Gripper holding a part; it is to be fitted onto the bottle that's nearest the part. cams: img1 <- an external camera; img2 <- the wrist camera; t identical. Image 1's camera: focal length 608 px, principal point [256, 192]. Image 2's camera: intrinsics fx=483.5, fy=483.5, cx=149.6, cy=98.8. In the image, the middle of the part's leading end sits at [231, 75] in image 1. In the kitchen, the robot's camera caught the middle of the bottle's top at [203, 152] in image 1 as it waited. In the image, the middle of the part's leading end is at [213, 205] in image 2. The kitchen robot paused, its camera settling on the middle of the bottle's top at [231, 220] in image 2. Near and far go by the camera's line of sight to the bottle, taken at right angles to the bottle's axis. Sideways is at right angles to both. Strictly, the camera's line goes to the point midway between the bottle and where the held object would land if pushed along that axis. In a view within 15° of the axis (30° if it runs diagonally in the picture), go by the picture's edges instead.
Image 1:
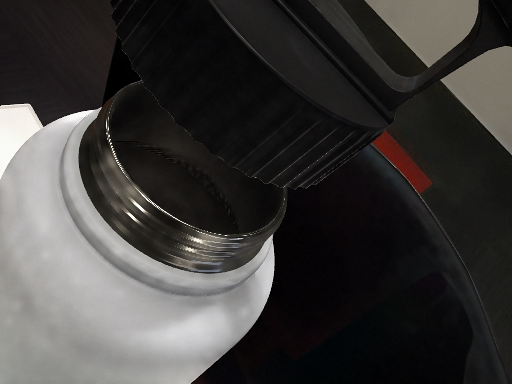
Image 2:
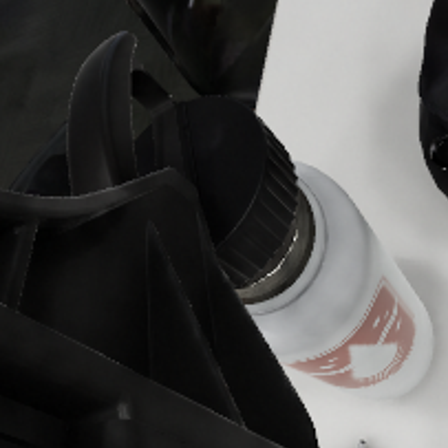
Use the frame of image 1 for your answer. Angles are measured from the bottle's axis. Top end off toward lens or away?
away
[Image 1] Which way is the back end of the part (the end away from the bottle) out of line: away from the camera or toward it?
Away from the camera
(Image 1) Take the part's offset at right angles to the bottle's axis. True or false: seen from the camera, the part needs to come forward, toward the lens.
False
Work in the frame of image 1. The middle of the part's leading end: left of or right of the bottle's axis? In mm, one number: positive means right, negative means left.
-6
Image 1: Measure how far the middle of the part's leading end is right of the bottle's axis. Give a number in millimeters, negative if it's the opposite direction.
-6
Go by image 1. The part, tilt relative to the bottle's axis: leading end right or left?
Left
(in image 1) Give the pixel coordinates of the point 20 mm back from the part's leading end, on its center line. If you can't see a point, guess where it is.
[286, 18]
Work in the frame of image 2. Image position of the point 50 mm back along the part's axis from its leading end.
[126, 135]
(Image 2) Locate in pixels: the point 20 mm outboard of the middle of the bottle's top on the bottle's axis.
[210, 202]
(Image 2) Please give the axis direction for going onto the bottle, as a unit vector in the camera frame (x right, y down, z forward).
[0.53, 0.52, 0.67]
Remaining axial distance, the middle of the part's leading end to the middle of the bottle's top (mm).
27 mm
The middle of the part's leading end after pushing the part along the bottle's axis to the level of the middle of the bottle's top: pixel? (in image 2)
[242, 229]
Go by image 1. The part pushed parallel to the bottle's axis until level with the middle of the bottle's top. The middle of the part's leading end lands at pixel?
[182, 145]
